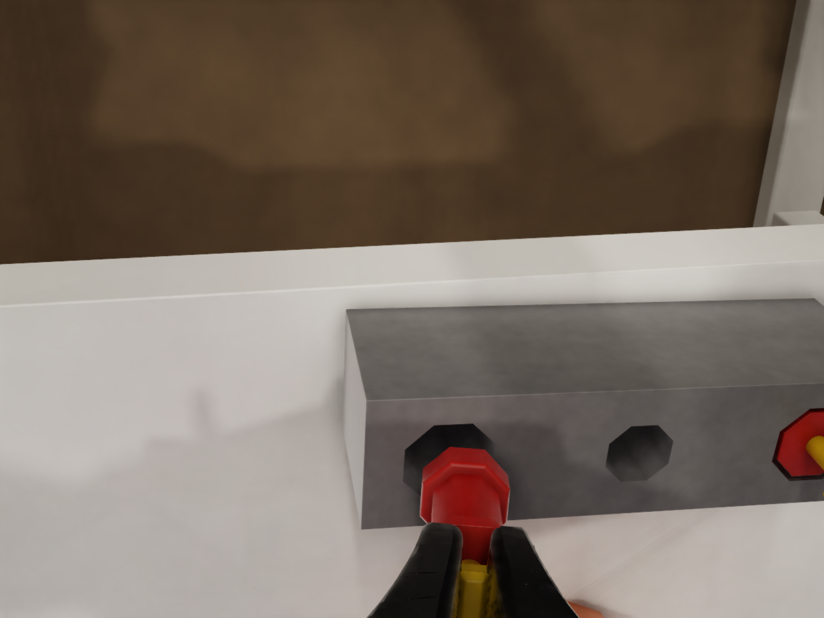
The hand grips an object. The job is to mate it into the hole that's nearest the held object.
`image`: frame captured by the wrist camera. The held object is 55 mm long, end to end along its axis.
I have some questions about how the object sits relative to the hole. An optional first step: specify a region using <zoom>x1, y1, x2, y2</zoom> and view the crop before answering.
<zoom>300, 278, 640, 618</zoom>
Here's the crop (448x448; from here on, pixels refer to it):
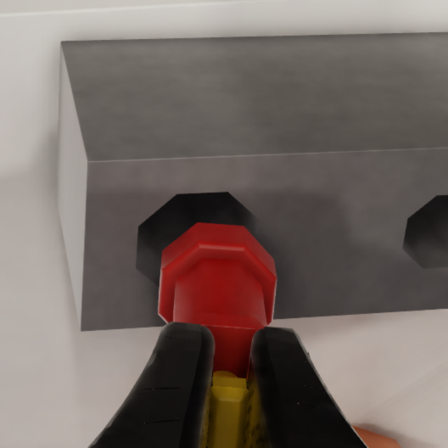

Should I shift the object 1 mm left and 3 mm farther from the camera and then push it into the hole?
Not yet. That move goes the wrong way. Tilt the object's back end 6° right and 17° farther from the camera, pivoting on its leading end. Move the object 1 mm left and 3 mm closer to the camera. Then guide it straight in.
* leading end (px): (215,274)
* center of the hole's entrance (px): (197,244)
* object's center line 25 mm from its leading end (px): (219,339)
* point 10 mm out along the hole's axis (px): (209,279)
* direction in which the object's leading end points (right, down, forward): [0.03, -0.22, 0.97]
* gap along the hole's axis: 6 mm
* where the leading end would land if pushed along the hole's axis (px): (208,253)
